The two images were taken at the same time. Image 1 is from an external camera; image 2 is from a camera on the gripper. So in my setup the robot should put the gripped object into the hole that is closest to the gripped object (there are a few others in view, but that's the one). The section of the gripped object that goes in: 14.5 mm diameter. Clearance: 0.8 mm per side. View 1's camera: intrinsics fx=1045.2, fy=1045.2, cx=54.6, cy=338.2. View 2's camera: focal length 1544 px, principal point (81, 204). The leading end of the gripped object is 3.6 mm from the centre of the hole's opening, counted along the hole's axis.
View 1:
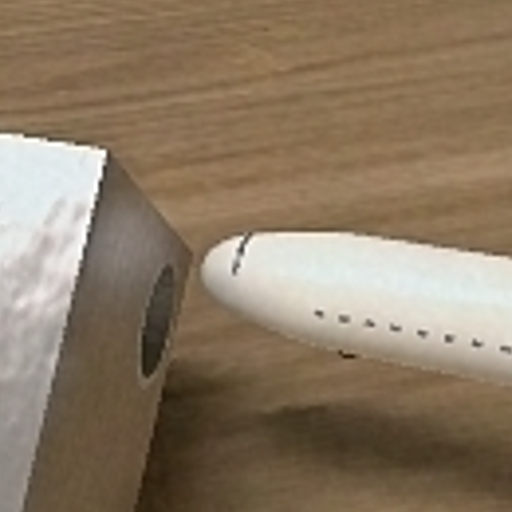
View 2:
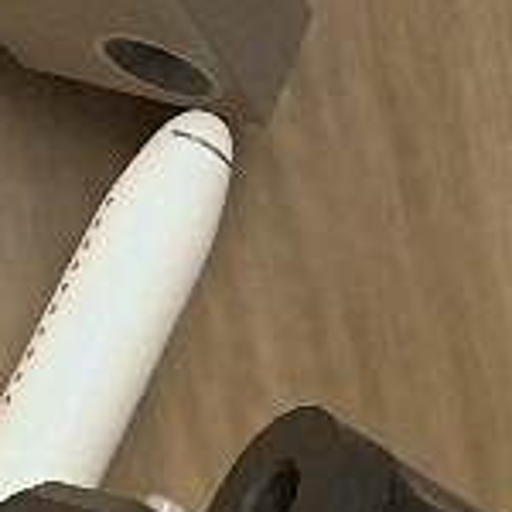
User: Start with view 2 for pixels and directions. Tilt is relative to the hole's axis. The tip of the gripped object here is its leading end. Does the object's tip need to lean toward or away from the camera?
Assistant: It needs to lean toward the camera.

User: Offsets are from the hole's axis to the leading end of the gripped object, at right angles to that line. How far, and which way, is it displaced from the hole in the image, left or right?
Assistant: 9.2 mm right

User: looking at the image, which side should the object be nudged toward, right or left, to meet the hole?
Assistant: left

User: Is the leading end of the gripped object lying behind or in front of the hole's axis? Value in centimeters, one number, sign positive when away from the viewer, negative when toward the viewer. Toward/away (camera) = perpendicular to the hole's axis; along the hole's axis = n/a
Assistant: -0.18

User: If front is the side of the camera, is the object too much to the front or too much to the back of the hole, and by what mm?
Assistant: Too much to the front, 1.8 mm.

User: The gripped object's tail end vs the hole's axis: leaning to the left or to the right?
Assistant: left

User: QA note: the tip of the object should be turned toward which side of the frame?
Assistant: Left

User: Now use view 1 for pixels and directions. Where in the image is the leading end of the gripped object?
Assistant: (201, 267)

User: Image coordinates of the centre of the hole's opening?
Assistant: (158, 321)

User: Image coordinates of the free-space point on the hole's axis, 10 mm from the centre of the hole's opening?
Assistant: (229, 335)

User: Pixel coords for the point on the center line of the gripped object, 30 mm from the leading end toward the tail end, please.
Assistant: (423, 307)

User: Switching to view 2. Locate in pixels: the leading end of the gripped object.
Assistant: (212, 114)

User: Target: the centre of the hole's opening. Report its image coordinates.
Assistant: (157, 68)

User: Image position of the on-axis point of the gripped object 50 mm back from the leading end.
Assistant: (47, 452)

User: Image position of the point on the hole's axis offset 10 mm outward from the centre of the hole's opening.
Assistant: (129, 133)

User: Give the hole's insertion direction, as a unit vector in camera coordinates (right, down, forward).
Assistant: [0.39, -0.90, 0.21]

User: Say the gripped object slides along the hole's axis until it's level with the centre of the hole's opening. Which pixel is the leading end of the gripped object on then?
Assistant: (222, 90)

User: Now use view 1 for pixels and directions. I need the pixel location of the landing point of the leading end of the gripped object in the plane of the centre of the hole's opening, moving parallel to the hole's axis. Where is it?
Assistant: (176, 262)
